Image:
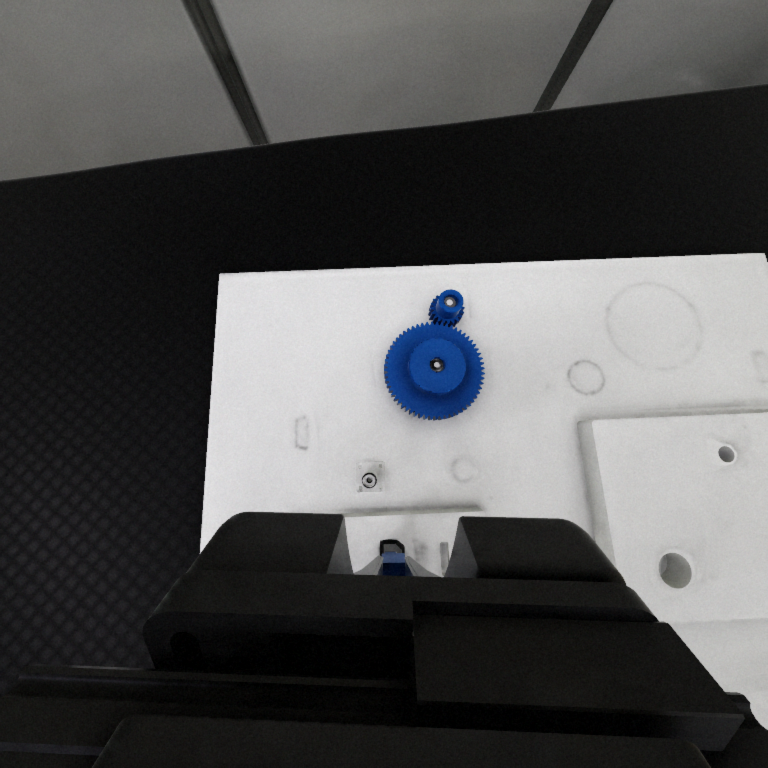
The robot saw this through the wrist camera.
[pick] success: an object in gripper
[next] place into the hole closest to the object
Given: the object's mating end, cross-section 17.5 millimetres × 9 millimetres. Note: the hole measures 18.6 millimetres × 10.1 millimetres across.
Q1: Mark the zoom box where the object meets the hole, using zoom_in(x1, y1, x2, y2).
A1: zoom_in(330, 520, 430, 620)
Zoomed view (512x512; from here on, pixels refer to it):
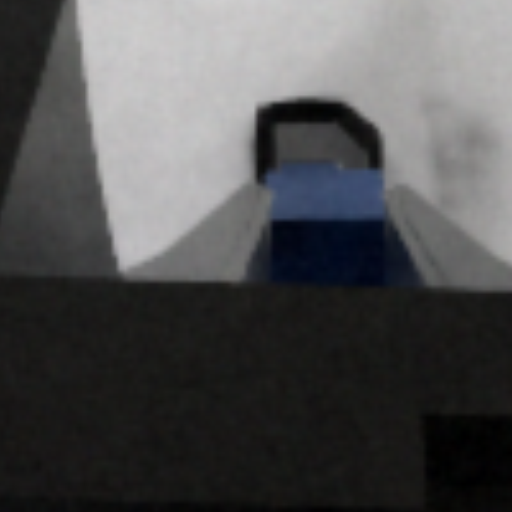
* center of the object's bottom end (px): (325,252)
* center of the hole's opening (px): (323,215)
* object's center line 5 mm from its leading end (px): (325,269)
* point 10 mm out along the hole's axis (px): (326,257)
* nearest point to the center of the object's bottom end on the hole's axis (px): (324,232)
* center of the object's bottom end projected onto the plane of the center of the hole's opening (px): (324,235)
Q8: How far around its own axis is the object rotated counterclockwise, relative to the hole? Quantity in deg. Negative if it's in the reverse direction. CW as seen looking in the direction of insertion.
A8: -1
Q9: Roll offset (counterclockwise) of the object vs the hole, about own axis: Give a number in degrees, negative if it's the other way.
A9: -1
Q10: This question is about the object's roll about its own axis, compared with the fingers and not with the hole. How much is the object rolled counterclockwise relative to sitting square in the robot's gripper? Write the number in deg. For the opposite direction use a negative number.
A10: +2
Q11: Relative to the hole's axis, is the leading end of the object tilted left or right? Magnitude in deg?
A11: right, 1 degree
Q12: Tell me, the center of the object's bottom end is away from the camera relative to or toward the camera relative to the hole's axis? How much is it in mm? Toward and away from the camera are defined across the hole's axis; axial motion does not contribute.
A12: away, 2.0 mm
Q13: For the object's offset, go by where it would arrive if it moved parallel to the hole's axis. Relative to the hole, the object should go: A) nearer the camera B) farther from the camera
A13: A
